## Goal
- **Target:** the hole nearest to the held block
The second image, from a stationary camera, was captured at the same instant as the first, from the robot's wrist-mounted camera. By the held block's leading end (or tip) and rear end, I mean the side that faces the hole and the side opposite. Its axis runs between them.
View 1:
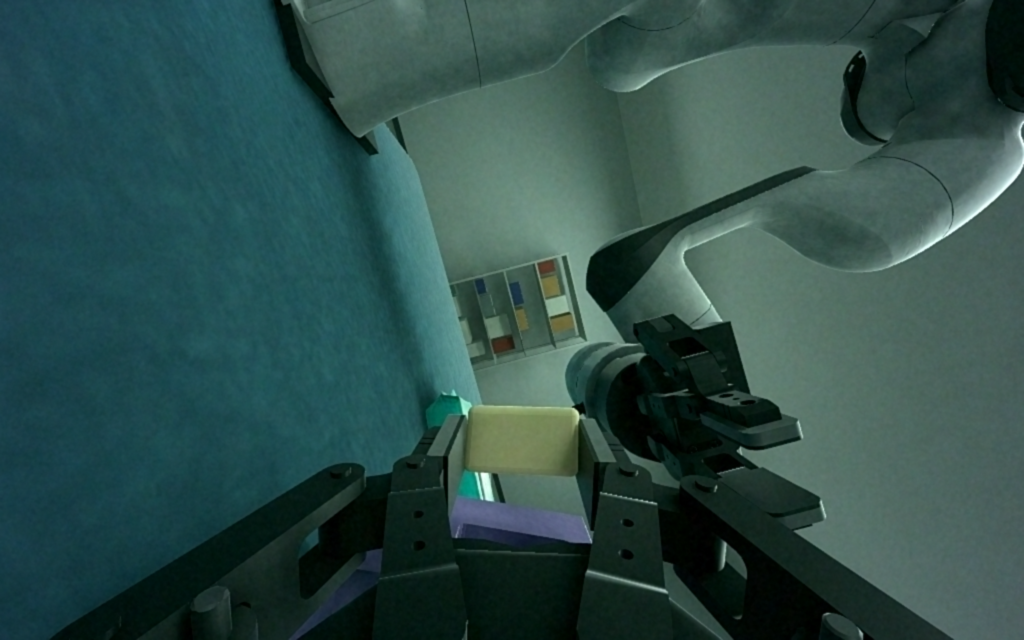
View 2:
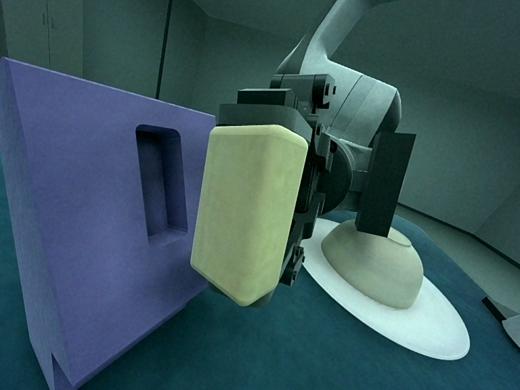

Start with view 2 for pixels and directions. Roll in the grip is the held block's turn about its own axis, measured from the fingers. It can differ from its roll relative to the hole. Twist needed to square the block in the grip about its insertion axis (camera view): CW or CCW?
CCW
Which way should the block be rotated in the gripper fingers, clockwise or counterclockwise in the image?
Counterclockwise
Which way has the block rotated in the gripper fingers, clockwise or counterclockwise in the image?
Clockwise
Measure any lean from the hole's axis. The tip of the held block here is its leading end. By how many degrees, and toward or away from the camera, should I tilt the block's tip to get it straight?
8 degrees, toward the camera.
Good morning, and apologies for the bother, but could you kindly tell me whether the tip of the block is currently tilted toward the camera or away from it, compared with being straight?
Away
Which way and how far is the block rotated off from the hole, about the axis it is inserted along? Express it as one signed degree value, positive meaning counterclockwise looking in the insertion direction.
-8°
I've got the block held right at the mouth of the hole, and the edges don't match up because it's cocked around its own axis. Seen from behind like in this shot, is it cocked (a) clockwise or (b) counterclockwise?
a
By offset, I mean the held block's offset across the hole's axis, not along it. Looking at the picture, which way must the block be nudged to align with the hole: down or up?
Up
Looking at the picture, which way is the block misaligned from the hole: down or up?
Down
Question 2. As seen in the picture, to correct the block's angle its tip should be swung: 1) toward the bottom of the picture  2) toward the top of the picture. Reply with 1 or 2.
1
